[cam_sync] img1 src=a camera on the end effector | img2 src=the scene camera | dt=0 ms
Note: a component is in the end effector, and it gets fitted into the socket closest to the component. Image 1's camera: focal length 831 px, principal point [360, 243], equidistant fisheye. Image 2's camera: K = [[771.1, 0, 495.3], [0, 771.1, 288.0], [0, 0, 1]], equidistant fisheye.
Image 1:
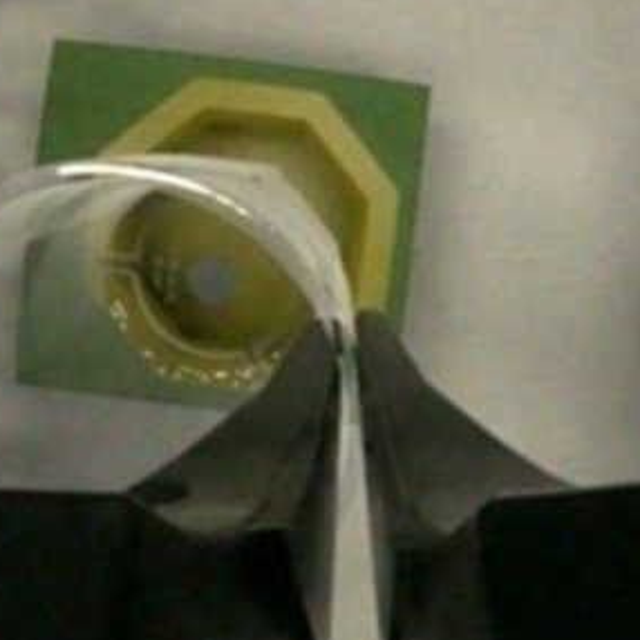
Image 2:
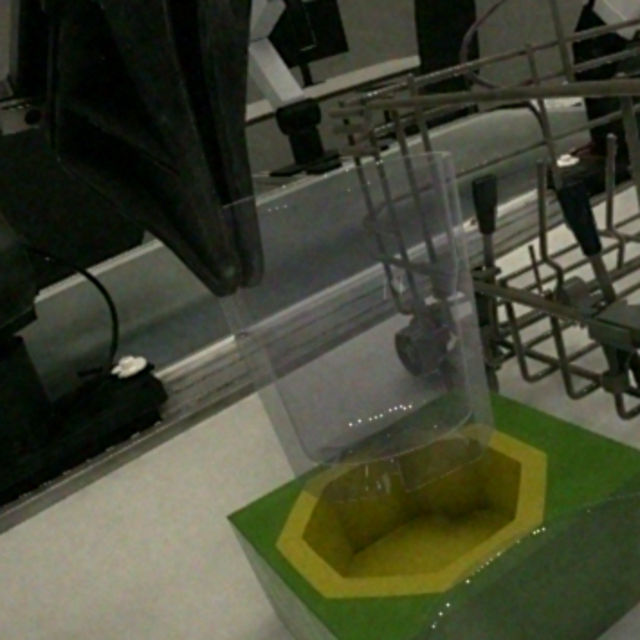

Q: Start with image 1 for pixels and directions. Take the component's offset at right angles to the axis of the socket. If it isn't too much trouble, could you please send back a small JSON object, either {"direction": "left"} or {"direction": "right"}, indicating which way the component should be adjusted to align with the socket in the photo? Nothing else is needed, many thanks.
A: {"direction": "right"}

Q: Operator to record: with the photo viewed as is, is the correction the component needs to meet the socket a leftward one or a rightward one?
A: Rightward

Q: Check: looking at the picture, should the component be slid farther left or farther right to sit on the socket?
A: Farther right

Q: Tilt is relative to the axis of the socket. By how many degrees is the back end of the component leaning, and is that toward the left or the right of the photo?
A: 9°, toward the left.

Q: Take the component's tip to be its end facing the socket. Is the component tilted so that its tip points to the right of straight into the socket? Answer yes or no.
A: yes

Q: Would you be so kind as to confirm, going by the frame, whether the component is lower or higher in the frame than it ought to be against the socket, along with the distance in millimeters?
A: Lower, 9.9 mm

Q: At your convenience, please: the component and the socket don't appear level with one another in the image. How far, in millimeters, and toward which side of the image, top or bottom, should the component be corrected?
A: Toward the top, 9.9 mm

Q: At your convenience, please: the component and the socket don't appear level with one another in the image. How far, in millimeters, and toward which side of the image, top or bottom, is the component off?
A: Toward the bottom, 9.9 mm

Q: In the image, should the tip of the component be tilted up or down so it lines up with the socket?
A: down

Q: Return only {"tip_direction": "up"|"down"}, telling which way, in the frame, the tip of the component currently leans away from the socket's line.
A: {"tip_direction": "up"}
